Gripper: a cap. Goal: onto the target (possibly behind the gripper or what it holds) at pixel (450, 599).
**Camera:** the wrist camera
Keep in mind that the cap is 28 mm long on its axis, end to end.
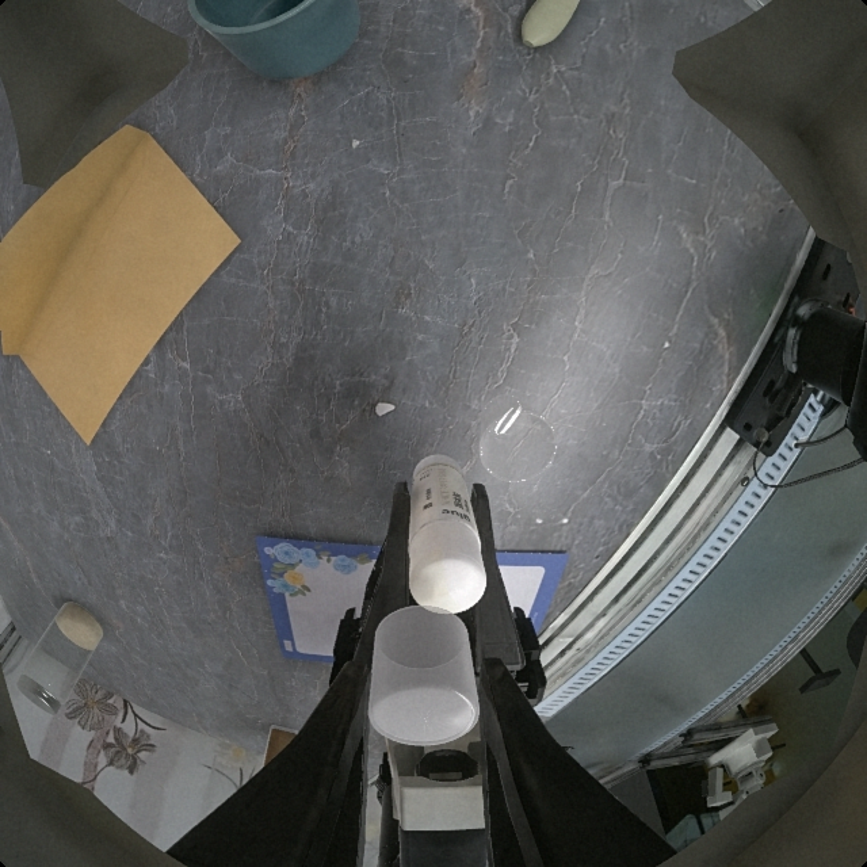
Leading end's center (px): [421, 639]
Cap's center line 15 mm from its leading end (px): [422, 679]
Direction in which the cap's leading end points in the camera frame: [-0.04, -0.27, 0.96]
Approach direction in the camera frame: [-0.03, -0.44, 0.90]
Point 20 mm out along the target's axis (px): [454, 654]
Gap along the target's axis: 13.8 mm
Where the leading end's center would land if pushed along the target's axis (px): [421, 603]
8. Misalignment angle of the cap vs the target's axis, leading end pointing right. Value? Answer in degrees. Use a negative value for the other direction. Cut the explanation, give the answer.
-1
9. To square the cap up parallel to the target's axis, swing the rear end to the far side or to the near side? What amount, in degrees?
Far side, 10°
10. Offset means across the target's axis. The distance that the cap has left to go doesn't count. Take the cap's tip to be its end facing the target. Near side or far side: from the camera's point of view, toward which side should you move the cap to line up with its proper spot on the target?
Near side
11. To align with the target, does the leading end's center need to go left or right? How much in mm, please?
Right, 8.6 mm
